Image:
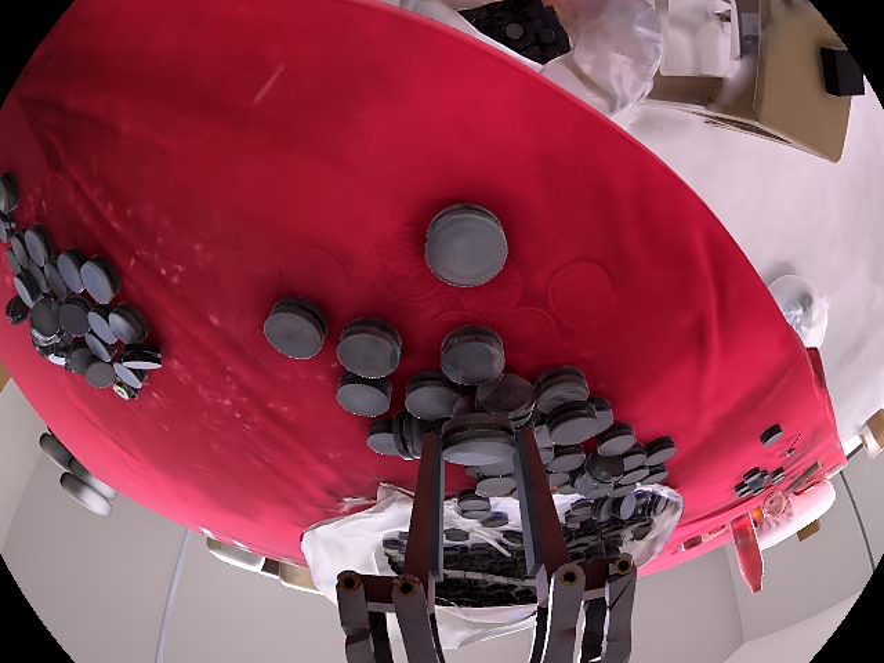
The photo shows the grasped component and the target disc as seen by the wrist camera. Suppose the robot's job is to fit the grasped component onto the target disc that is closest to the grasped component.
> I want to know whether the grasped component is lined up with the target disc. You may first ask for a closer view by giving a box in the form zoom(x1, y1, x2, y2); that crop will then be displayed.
zoom(400, 320, 570, 490)
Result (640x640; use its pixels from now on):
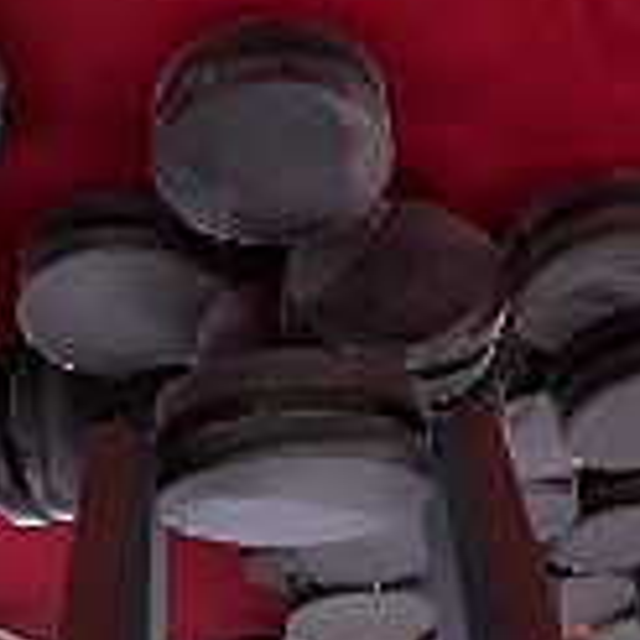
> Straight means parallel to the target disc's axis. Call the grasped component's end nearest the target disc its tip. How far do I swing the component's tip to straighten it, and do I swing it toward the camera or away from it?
9.0°, away from the camera
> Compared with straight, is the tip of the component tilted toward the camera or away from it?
The tip is tilted 9.0° toward the camera.
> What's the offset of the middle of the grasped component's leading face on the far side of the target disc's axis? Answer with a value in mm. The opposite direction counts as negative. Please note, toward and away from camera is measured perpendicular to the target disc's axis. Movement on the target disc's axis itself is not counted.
5.0
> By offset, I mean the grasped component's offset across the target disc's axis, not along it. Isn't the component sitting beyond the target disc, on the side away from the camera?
Yes
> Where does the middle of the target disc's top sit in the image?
[273, 168]
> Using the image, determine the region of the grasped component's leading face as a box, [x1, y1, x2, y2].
[154, 346, 425, 455]
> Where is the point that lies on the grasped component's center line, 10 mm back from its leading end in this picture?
[294, 482]
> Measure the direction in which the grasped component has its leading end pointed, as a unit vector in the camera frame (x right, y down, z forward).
[0.00, -0.77, 0.64]
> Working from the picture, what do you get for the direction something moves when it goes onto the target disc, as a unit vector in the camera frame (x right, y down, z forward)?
[0.03, -0.66, 0.75]
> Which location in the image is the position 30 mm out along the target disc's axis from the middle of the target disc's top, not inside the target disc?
[282, 347]
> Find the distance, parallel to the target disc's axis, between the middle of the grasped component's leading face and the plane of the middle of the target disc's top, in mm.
35.3 mm
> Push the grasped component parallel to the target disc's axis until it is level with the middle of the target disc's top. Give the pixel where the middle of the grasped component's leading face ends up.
[279, 192]
